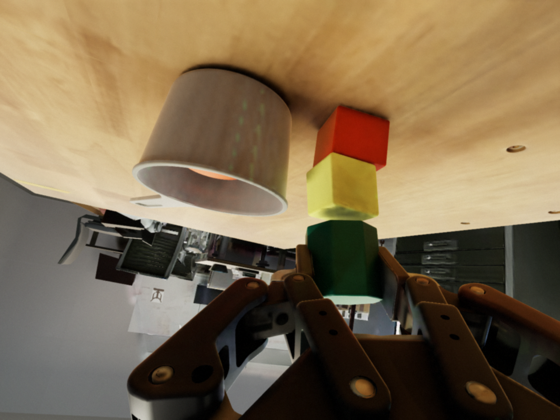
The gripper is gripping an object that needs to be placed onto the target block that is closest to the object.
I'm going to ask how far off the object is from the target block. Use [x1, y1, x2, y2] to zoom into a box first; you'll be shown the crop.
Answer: [270, 170, 410, 310]
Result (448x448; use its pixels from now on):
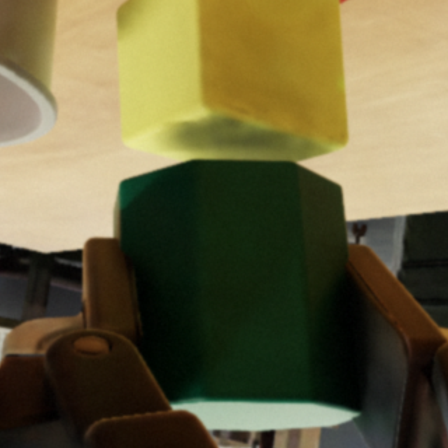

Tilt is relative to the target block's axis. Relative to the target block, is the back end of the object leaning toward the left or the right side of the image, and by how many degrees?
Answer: Toward the right side, 9.6 degrees

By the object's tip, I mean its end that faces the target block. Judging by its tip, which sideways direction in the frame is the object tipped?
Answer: Left

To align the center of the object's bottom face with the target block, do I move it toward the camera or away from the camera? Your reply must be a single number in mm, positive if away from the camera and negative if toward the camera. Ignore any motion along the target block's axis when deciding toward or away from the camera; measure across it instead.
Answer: 0.7

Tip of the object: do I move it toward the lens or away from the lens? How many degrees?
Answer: Toward the lens, 7.6°

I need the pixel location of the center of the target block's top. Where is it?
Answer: (226, 149)

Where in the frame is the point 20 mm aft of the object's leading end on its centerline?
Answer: (229, 309)

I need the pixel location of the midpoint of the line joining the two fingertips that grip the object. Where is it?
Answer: (222, 290)

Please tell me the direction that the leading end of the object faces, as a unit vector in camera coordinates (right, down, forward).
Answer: [0.02, -0.92, 0.40]

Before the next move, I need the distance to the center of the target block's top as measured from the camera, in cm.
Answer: 17.4 cm

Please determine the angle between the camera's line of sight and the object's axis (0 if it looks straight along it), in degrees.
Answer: 70.9

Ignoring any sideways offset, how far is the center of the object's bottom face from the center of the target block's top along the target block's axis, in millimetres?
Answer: 8.8 mm

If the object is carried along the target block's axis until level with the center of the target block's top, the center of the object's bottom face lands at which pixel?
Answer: (228, 149)

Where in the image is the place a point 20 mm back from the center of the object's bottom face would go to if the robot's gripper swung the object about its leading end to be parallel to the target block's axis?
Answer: (208, 310)

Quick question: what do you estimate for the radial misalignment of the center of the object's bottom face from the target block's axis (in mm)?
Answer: 0.8
